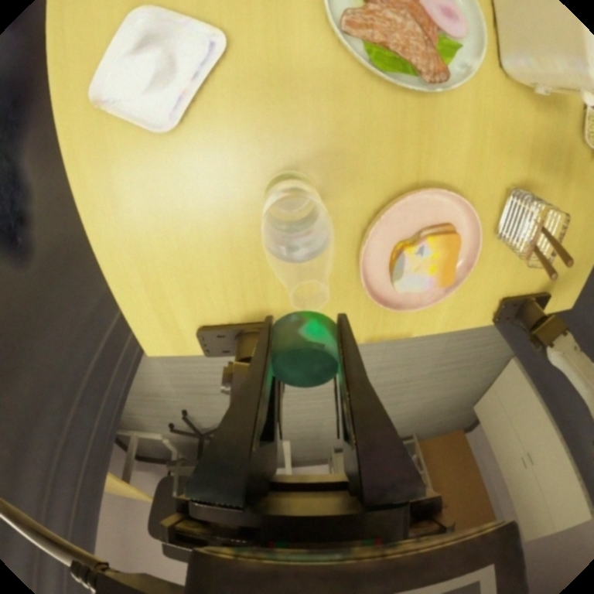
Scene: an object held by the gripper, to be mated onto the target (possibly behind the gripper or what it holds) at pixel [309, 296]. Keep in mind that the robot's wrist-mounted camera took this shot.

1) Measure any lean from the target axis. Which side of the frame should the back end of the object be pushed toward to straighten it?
Right
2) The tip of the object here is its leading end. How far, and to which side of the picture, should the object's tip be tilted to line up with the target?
5° to the left
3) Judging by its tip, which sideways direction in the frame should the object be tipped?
Left
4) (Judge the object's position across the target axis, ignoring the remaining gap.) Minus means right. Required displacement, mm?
-6 mm
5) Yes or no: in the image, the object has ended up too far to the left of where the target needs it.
Yes
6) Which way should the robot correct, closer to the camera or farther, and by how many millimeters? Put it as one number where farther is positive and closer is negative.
+9 mm
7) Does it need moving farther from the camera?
Yes.
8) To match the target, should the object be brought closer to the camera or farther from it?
Farther
